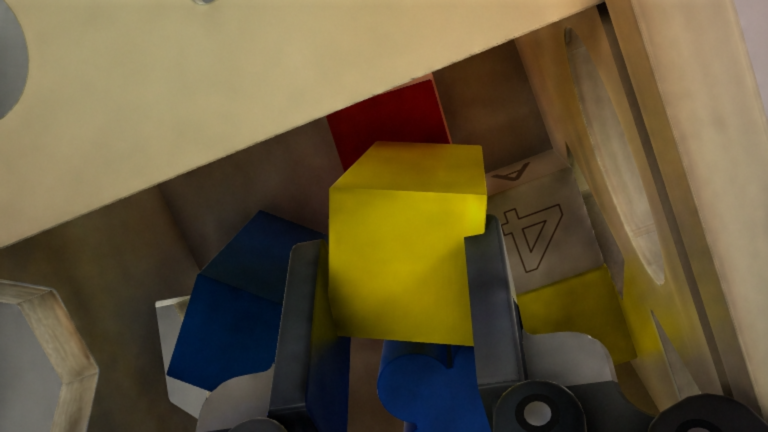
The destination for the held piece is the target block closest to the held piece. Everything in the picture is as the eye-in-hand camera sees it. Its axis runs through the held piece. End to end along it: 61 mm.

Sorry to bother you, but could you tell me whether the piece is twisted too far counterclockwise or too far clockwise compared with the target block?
Clockwise
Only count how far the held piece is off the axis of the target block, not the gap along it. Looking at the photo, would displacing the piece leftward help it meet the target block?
Yes
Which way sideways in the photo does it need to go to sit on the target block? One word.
left
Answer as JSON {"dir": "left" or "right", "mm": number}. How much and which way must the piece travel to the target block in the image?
{"dir": "left", "mm": 4}
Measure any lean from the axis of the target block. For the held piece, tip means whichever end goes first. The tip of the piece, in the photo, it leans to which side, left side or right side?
right
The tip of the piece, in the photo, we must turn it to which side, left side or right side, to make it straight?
left
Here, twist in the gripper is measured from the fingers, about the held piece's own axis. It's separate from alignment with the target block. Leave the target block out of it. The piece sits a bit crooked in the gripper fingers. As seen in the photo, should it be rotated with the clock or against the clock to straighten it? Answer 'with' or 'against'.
against
